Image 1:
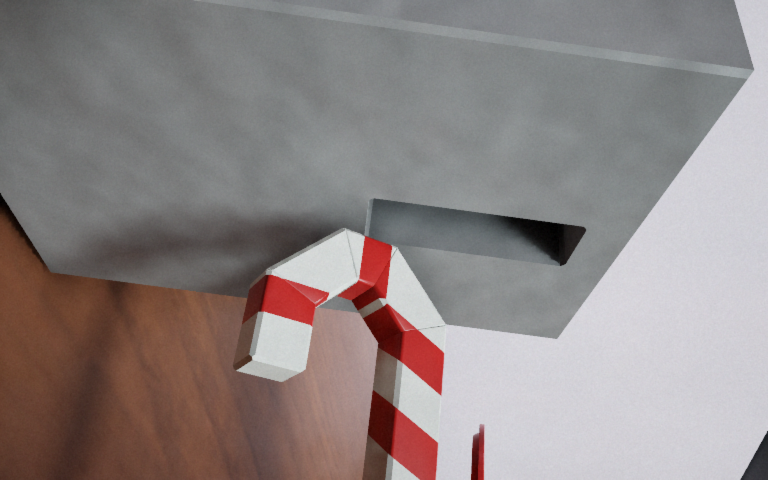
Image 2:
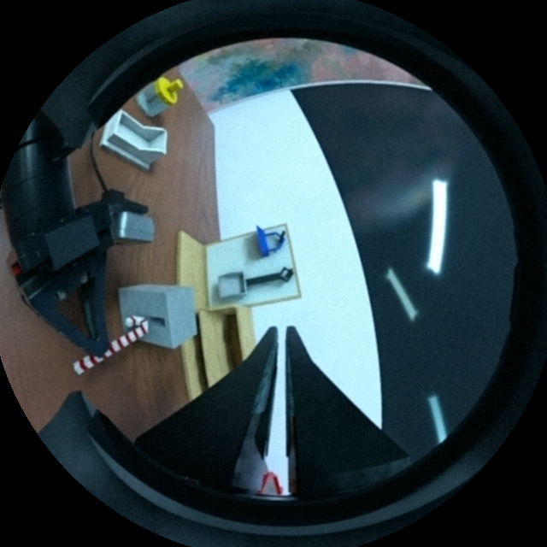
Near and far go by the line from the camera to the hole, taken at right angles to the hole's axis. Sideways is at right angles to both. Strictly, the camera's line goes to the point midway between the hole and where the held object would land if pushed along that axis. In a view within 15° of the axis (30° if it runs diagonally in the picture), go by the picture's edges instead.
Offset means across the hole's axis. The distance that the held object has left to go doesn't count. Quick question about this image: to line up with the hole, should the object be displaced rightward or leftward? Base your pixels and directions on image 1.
It should be displaced rightward.
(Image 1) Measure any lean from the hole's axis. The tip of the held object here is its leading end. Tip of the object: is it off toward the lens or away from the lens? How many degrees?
Toward the lens, 6°
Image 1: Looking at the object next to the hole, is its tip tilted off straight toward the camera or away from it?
Its tip is tilted off toward the camera.
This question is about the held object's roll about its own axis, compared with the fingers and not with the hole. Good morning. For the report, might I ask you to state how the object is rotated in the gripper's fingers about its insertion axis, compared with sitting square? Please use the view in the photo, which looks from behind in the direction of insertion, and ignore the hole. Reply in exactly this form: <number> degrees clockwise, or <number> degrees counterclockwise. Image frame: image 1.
26 degrees clockwise
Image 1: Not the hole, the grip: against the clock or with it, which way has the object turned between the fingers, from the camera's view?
with
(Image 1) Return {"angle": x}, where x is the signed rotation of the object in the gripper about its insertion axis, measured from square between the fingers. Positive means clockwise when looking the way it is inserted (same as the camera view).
{"angle": 26}
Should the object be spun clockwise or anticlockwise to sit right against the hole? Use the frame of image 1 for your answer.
anticlockwise
